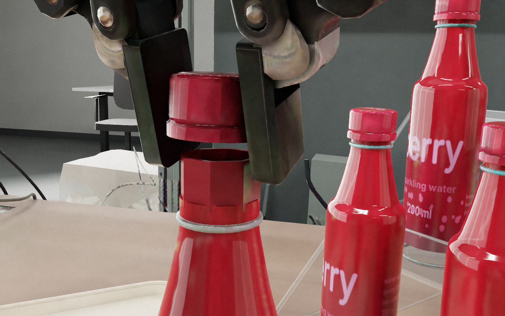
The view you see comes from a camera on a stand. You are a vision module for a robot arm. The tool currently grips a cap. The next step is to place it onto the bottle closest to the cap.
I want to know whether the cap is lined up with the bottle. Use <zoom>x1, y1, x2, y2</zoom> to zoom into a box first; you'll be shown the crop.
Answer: <zoom>140, 20, 290, 170</zoom>
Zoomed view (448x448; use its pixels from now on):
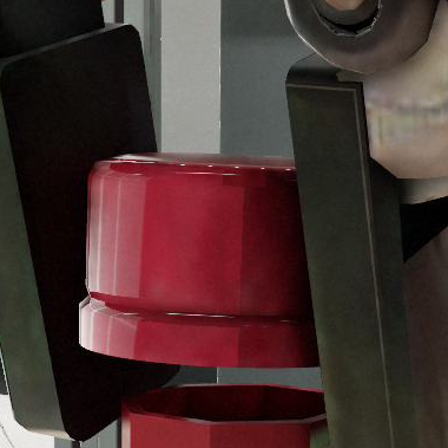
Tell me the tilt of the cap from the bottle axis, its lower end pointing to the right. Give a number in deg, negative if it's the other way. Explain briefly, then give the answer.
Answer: Lower end at (232,345)
10 mm back along its center line: (235,241)
If it were straight, that would be at (233,241)
The difference has a component of 2.4 px to the right
At about 10.52 px/mm, that's 2.4 / 10.52 = 0.2 mm
Its tail end leans asin(0.2 / 10) = 1° that way, so its lower end points to the left
So: -1
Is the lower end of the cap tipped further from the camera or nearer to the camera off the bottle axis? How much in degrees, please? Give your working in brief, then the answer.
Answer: If it were straight, the cap would be seen about 82° from end-on
It's seen about 82° from end-on
Its tail end leans 82 - 82 = 0°
So: 0 degrees
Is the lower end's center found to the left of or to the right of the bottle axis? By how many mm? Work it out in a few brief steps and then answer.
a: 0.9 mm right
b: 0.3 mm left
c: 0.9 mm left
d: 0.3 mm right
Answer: Lower end at (232,345), bottle at (240,402)
Gap along the axis ≈ 5.8 mm
Pushed straight on, it lands at (231,404)
Its miss has a component of 8.8 px to the left
Scale that way ≈ 10.26 px/mm
Offset = 8.8 / 10.26 = 0.9 mm
So: c
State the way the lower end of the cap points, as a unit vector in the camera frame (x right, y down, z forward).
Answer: [-0.04, 0.98, 0.17]
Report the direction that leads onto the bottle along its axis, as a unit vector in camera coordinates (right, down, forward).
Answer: [-0.02, 0.98, 0.18]
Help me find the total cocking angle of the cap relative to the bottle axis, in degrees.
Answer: 1 degree
